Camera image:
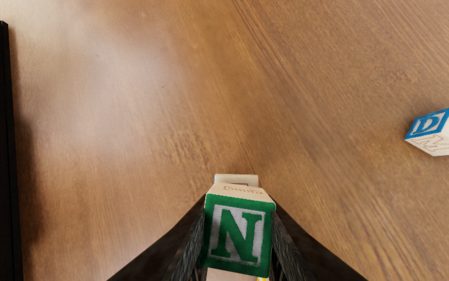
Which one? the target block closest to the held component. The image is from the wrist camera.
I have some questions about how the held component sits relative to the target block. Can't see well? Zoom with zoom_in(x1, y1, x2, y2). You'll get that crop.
zoom_in(170, 130, 290, 250)
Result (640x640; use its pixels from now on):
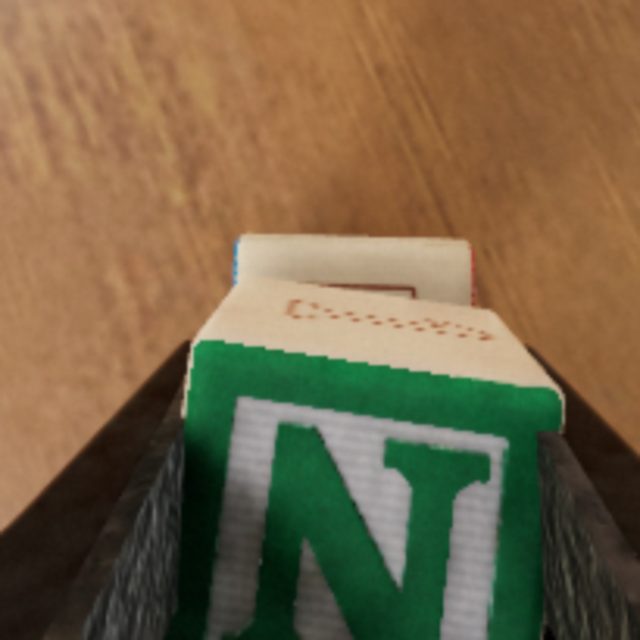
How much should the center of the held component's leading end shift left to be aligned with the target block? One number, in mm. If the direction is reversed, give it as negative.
-0.1
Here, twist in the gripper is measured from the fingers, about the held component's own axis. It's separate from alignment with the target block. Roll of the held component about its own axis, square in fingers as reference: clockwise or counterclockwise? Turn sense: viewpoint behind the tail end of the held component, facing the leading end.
clockwise
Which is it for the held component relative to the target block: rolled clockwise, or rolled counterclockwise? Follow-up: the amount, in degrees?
clockwise, 6 deg
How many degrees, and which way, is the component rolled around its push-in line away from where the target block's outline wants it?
6° clockwise.
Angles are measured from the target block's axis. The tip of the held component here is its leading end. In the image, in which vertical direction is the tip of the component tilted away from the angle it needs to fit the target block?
Up
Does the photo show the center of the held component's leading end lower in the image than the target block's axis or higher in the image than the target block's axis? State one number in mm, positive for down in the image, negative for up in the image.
5.8
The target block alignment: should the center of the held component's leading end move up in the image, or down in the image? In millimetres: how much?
up, 5.8 mm
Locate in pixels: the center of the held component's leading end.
(351, 424)
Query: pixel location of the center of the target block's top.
(351, 364)
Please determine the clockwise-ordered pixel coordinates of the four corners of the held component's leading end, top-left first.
(239, 271), (499, 309), (471, 585), (203, 540)
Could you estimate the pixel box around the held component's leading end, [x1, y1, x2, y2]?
[203, 271, 499, 585]
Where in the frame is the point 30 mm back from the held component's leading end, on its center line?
(354, 559)
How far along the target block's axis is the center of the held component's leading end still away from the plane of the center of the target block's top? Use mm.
Hard to tell when looking along the axis: about 1 to 13 mm. A side view would help.
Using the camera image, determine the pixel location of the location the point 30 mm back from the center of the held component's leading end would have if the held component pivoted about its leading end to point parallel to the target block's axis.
(354, 509)
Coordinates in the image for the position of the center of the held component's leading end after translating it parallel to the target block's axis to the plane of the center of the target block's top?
(351, 415)
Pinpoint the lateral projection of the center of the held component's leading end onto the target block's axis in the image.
(352, 370)
